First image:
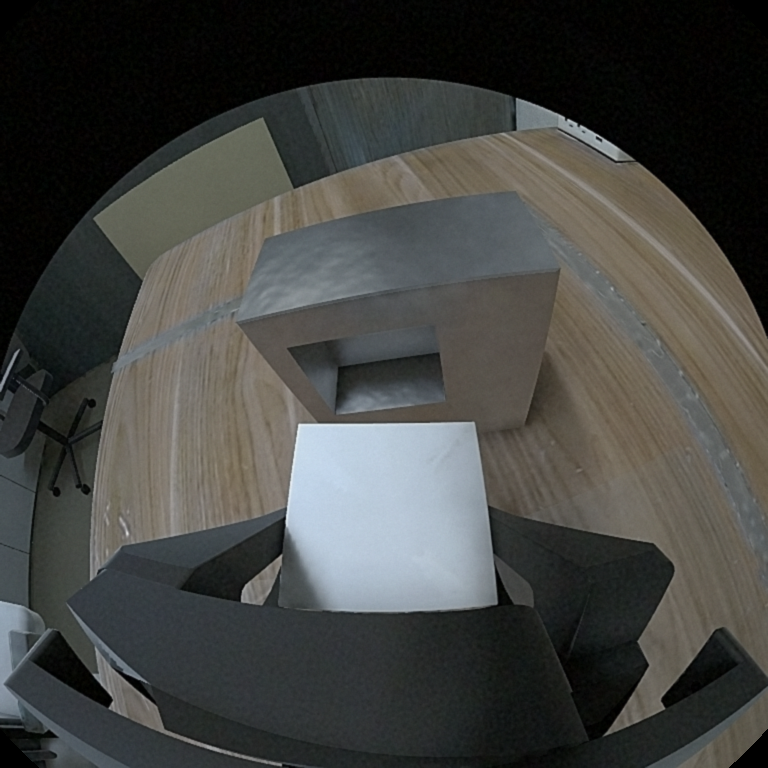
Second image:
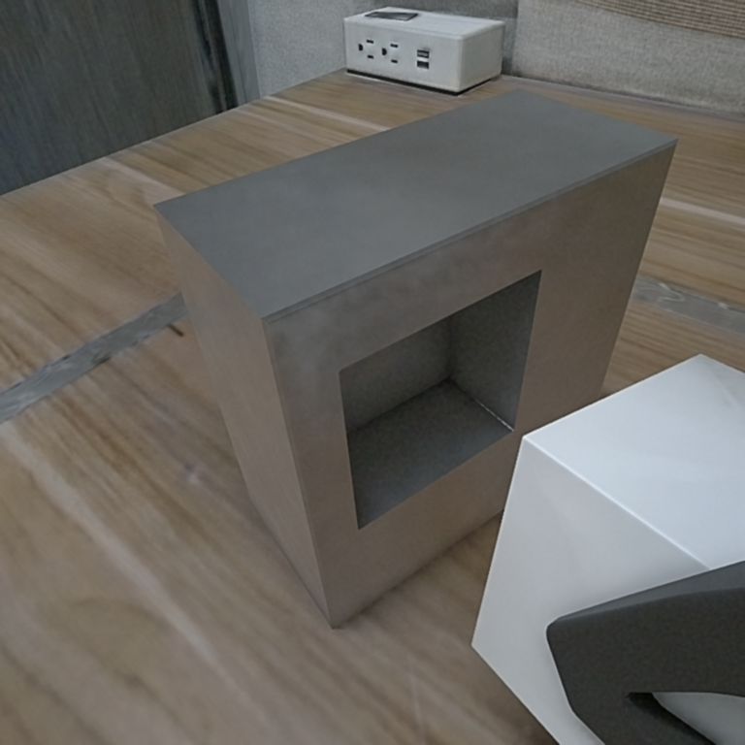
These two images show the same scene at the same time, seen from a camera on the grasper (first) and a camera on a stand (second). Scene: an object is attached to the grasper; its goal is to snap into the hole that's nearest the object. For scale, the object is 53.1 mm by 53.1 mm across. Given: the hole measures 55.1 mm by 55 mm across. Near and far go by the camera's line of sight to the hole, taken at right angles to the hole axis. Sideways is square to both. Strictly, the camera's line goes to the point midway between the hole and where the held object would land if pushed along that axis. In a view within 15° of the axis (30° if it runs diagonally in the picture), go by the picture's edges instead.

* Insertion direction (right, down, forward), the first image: [-0.01, -0.84, 0.54]
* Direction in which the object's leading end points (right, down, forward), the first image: [0.00, -0.79, 0.62]
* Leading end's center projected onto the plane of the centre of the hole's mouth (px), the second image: [459, 394]
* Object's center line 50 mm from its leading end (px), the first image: [388, 604]
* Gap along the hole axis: 37.6 mm
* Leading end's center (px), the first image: [387, 461]
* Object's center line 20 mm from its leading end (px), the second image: [678, 566]

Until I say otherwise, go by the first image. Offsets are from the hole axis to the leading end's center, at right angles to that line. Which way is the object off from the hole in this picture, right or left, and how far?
Right, 4.2 mm

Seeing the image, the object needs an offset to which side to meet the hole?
The left

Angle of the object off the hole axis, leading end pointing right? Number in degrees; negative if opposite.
1

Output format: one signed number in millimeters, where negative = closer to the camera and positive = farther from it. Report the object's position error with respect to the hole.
-2.3

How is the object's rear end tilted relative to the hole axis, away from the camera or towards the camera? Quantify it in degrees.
Towards, 6°

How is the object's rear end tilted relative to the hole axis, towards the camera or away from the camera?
Towards

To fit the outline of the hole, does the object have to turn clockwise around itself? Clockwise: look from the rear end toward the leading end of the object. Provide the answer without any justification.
No

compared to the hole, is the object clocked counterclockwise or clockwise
clockwise
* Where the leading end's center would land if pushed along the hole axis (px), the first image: [385, 374]
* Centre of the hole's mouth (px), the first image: [375, 377]
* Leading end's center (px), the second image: [585, 498]
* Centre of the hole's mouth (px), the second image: [445, 406]
